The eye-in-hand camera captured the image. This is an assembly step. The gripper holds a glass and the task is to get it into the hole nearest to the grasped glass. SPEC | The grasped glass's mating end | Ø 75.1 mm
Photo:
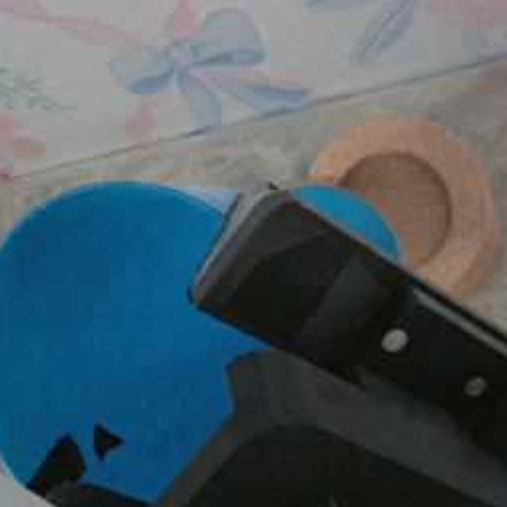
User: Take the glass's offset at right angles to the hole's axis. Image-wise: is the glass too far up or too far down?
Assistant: Too far down

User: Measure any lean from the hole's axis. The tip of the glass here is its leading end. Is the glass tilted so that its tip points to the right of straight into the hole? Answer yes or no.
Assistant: no

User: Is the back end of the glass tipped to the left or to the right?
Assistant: right

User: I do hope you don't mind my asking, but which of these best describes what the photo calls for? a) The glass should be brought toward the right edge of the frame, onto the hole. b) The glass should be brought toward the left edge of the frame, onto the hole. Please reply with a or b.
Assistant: b

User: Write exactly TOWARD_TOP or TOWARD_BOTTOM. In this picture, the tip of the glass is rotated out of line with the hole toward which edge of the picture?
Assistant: TOWARD_BOTTOM
